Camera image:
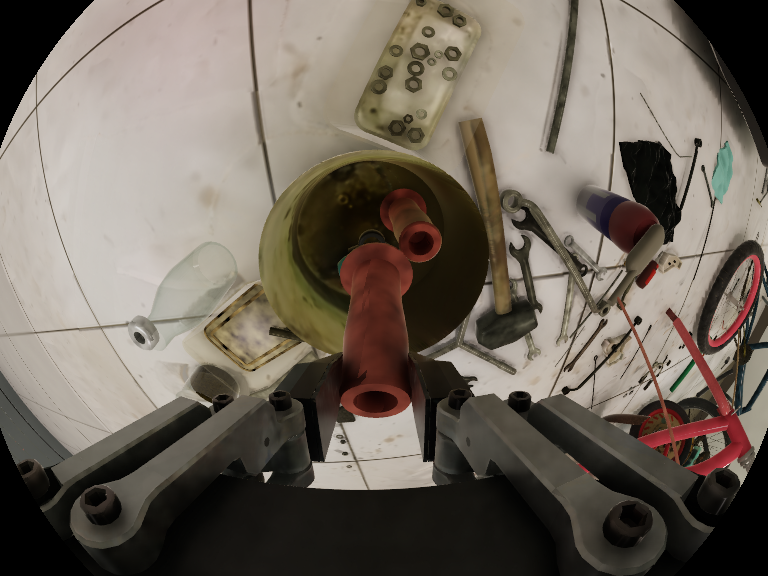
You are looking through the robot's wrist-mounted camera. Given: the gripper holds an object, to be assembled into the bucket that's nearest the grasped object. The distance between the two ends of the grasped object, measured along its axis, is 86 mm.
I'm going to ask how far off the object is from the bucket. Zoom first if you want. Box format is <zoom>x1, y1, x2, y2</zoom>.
<zoom>160, 20, 590, 450</zoom>
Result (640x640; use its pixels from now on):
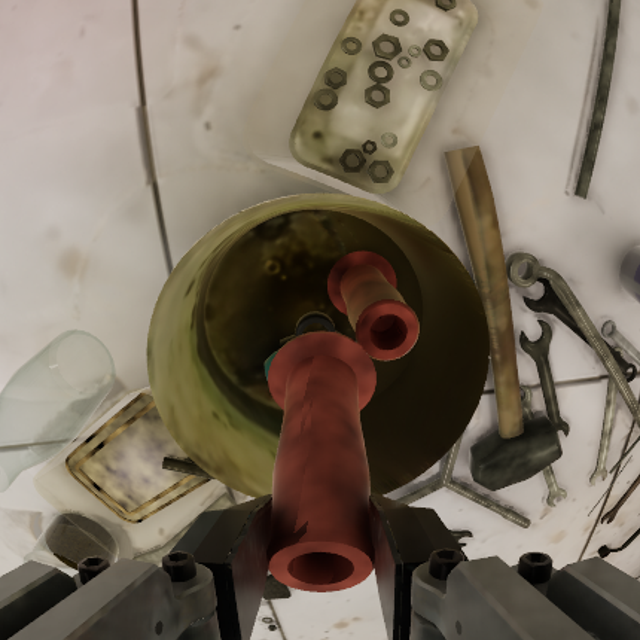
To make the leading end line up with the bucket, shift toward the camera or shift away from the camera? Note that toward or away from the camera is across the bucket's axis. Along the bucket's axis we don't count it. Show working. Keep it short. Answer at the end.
Leading end at [322, 377], bucket at [320, 377]
Gap along the axis ≈ 21.0 mm
Pushed straight in, it lands at [319, 356]
Its miss has a component of 21.6 px toward the camera
Scale that way ≈ 2.0 px/mm
Offset = 21.6 / 2.0 = 10.8 mm
=> Away
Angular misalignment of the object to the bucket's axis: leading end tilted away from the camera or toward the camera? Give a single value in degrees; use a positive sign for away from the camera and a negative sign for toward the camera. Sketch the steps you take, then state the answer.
If it were straight, the object would be seen about 27° from end-on
It's seen about 34° from end-on
Its back end leans 34 - 27 = 7° away from the camera, so its leading end points toward the camera
=> -7
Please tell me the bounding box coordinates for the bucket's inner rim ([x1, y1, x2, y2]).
[149, 196, 486, 505]
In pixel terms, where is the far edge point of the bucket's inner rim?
[334, 504]
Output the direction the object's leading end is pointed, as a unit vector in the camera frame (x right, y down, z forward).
[-0.02, -0.60, 0.80]
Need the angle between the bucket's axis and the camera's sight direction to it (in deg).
27
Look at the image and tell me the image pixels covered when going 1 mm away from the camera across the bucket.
1.9
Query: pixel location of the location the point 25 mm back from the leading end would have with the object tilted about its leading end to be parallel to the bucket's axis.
[325, 409]
